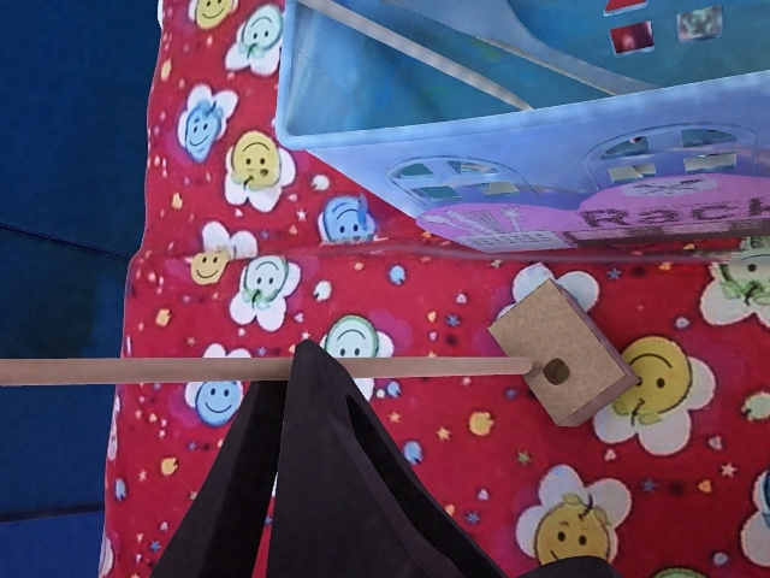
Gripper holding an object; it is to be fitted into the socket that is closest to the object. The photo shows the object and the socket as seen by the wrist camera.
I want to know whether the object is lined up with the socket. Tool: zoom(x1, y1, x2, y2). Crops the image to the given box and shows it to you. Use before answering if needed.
zoom(470, 290, 620, 440)
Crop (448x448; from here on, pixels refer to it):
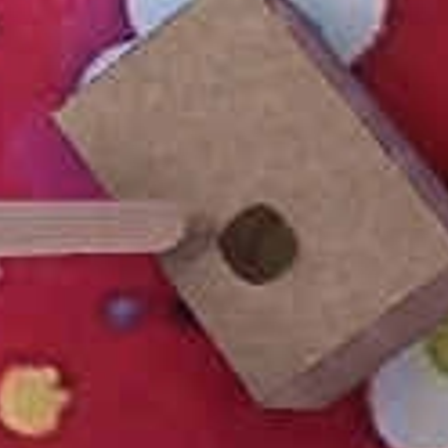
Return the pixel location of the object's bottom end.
(166, 226)
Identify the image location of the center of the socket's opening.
(257, 244)
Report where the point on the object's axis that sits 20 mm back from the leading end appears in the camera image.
(67, 227)
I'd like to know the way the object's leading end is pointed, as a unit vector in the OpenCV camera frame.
[0.65, 0.08, 0.75]
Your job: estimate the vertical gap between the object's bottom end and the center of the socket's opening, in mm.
11.4
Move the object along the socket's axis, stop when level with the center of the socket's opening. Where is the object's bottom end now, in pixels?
(197, 234)
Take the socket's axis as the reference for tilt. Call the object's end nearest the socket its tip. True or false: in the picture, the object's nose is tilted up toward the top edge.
True
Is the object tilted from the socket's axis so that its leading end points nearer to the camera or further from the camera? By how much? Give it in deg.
10 degrees nearer
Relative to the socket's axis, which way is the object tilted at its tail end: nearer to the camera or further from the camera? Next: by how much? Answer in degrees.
10 degrees further
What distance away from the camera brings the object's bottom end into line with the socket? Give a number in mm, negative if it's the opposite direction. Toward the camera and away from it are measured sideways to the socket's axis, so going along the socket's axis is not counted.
-6.8
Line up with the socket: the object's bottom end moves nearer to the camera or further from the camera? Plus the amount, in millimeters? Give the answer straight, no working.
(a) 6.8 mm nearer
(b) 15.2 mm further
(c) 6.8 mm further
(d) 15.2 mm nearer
a
